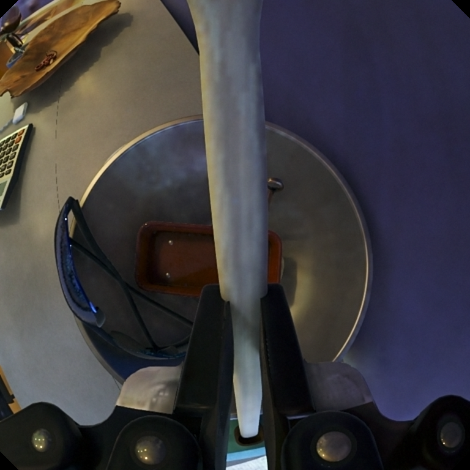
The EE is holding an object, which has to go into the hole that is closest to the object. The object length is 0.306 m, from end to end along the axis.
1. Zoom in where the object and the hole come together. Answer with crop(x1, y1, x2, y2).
crop(190, 370, 290, 470)
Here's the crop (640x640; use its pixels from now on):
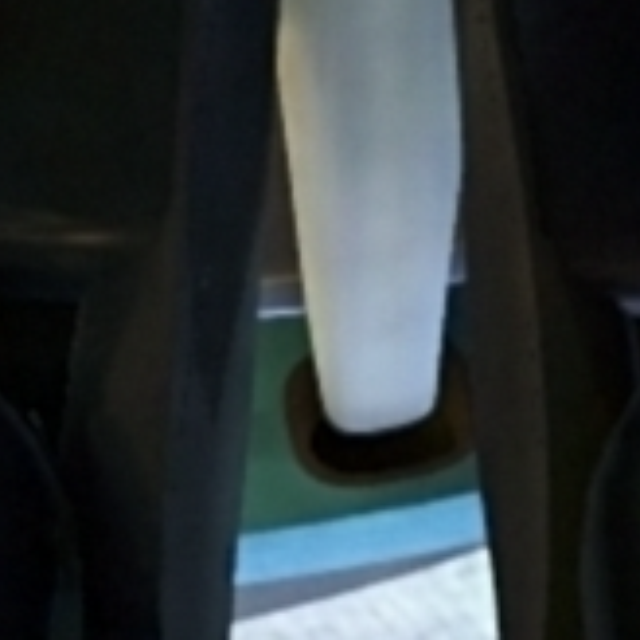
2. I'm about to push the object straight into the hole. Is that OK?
Yes. It's lined up and straight, so slide it straight in.
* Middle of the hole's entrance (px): (382, 409)
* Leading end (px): (378, 394)
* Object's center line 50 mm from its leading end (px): (367, 212)
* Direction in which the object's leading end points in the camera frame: [0.06, 0.93, 0.36]
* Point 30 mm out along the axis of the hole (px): (381, 323)
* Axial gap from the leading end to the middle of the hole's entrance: 0.9 mm
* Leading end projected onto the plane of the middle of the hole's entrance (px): (378, 396)
